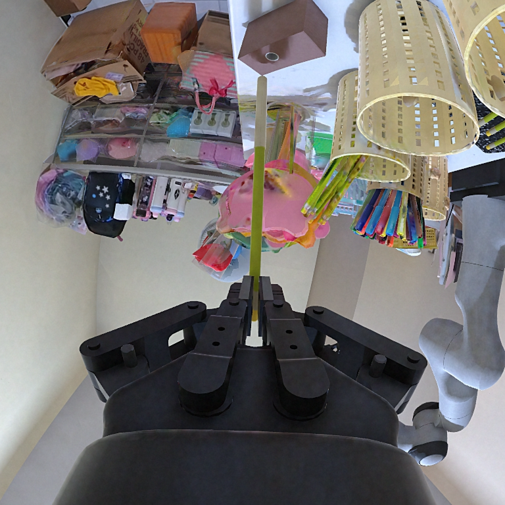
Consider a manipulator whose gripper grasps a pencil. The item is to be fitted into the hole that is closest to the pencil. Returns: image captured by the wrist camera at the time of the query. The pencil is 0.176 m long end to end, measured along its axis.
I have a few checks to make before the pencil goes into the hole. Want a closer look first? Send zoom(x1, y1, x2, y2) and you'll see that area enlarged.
zoom(230, 10, 330, 110)
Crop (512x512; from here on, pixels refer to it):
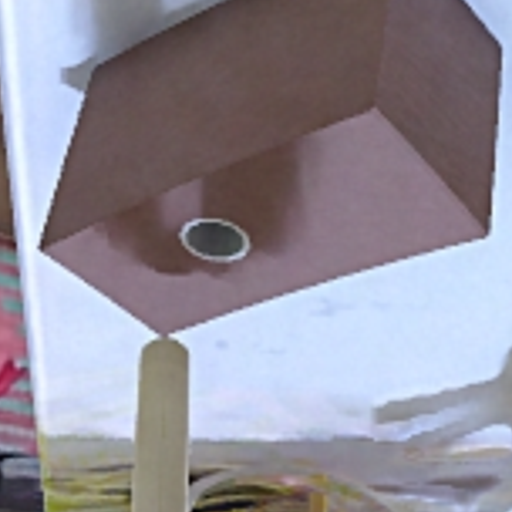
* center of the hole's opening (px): (215, 240)
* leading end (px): (165, 347)
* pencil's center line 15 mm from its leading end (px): (162, 421)
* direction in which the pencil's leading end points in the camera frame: [0.04, -1.00, 0.00]
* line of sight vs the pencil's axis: 49.3°
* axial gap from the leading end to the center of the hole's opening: 19 mm
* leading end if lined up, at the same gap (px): (195, 328)
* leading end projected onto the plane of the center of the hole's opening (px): (185, 259)
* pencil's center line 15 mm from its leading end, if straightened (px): (148, 424)
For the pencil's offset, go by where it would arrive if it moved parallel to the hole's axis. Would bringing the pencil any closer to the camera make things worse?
No
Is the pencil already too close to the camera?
No
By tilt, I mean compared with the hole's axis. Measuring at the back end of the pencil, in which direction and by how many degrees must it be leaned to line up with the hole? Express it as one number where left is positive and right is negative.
+7.4°
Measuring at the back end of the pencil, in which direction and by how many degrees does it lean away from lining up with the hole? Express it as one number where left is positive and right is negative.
-7.4°
